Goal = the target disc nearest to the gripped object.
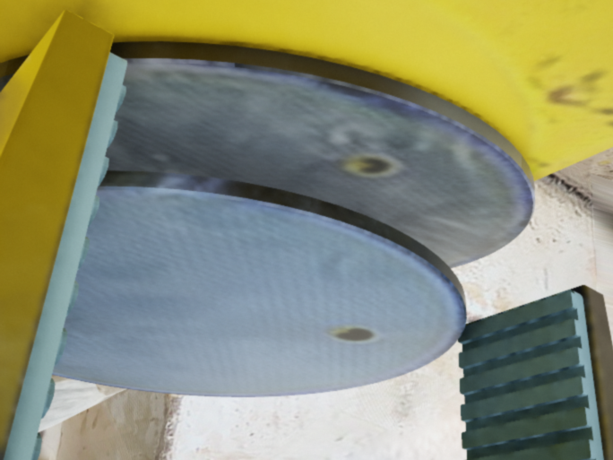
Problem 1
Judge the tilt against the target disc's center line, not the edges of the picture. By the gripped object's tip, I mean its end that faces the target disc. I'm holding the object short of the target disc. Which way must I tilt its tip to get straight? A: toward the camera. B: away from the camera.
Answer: A

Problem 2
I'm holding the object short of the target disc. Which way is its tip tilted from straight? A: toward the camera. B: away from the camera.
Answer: B

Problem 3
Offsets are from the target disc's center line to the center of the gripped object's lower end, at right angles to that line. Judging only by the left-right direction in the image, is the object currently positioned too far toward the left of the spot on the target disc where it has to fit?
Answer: Yes

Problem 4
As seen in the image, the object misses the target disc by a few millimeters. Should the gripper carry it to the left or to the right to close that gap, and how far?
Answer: To the right, 6.2 mm

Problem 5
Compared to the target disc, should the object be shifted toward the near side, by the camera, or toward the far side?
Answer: Toward the near side, 11.3 mm.

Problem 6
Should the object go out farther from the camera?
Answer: No

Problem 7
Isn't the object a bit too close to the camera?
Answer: No
